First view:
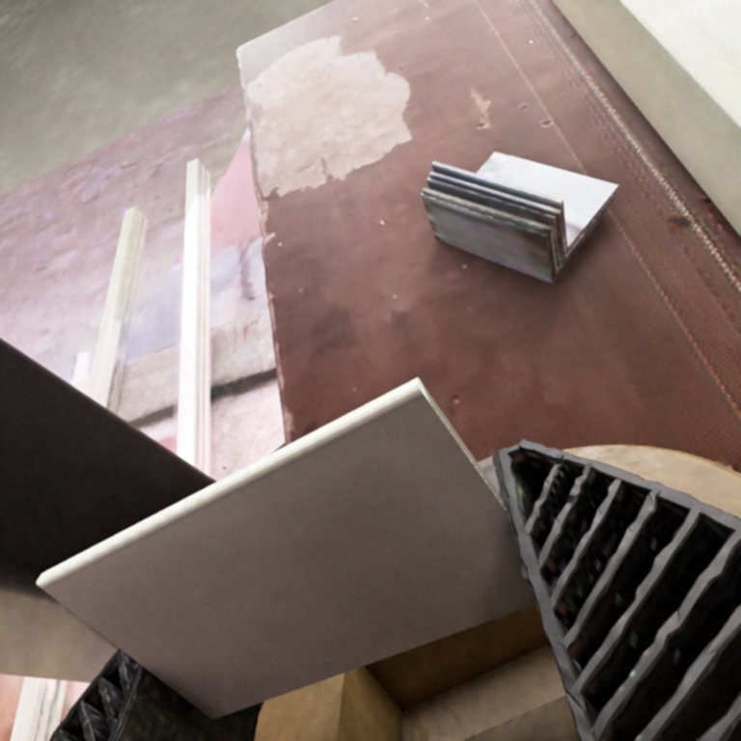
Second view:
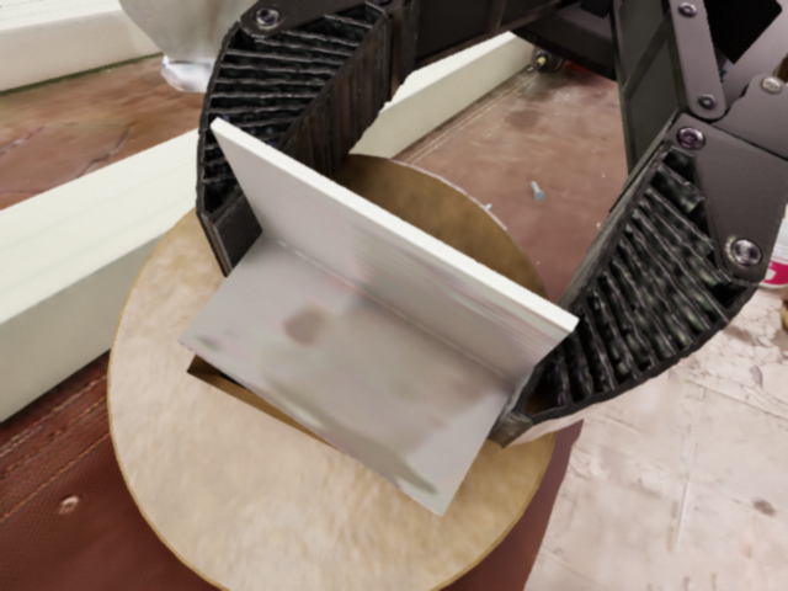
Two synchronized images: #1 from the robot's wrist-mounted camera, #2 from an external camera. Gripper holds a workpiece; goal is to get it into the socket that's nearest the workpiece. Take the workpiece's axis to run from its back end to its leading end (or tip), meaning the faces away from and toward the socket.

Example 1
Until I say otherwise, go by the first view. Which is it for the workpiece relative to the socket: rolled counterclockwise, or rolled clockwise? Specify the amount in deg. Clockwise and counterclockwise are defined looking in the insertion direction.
6 degrees clockwise
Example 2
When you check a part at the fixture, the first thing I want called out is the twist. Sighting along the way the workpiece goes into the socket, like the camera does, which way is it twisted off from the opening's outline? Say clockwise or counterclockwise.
clockwise
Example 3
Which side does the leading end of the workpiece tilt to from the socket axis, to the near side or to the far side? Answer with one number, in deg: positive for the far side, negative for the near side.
+9
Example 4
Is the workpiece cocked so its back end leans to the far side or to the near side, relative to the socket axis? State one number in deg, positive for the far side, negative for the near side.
-9
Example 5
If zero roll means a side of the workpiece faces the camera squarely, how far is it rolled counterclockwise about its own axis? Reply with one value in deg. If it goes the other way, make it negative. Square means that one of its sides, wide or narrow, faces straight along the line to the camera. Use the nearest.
-34
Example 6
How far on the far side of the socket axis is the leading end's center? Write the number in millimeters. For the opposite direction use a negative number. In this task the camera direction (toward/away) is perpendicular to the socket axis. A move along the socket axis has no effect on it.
-0.3
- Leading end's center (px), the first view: x=374, y=580
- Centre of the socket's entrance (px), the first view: x=481, y=644
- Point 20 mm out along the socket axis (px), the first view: x=419, y=561
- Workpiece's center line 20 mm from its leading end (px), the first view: x=300, y=499
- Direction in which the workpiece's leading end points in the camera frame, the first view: [0.54, 0.74, 0.40]
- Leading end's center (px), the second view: x=348, y=359
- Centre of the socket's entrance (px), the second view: x=329, y=367
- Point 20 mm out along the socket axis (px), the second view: x=311, y=360
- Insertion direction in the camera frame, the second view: [0.06, 0.19, 0.98]
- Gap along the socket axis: 22.9 mm
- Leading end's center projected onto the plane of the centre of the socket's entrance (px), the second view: x=362, y=367
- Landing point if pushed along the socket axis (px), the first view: x=449, y=675
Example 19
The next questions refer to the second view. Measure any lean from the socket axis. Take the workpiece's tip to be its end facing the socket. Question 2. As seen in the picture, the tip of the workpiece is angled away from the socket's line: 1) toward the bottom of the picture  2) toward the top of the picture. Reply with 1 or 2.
1
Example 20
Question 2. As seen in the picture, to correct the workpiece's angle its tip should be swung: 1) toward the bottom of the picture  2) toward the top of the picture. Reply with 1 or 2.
2
